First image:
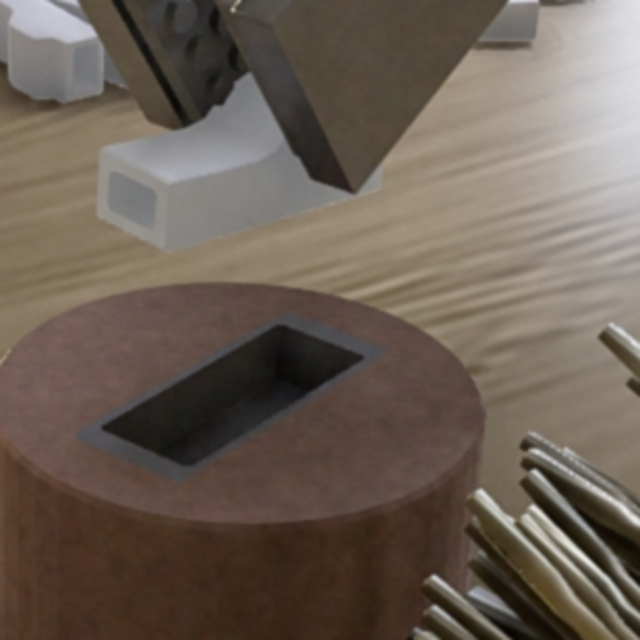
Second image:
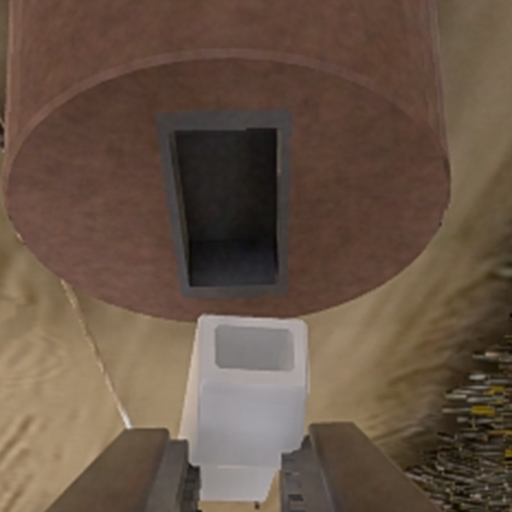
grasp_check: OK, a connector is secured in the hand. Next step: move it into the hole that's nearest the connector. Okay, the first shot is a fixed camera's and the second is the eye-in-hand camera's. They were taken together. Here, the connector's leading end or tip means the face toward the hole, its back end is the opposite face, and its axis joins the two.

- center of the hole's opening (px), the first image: (236, 391)
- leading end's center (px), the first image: (242, 204)
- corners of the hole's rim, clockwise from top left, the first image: (97, 428), (279, 323), (367, 357), (188, 468)
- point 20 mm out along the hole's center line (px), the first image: (244, 197)
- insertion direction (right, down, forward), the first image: [-0.03, 0.90, 0.43]
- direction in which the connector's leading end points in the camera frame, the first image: [-0.07, 0.92, 0.38]
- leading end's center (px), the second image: (235, 388)
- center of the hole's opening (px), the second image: (229, 217)
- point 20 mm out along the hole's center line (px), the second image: (234, 391)
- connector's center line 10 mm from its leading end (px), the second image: (237, 479)
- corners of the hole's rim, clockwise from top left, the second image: (167, 131), (280, 128), (278, 284), (188, 287)
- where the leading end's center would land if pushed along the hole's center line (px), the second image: (230, 219)
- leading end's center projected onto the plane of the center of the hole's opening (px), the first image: (234, 393)
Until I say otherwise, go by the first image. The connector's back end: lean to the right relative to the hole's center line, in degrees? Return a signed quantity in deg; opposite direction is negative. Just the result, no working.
+2.1
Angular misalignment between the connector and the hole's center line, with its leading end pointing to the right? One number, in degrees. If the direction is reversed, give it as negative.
-2.1
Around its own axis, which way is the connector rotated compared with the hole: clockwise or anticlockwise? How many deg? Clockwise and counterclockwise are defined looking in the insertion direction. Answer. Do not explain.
9.0° clockwise
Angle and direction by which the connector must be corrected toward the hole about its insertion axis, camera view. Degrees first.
9.0° counterclockwise
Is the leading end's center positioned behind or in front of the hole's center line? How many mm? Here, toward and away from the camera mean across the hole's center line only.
0 mm
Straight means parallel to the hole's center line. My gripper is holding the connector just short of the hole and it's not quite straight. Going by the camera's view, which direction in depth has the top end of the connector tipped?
Away from the camera
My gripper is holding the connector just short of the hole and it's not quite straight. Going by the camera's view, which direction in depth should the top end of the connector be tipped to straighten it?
Toward the camera
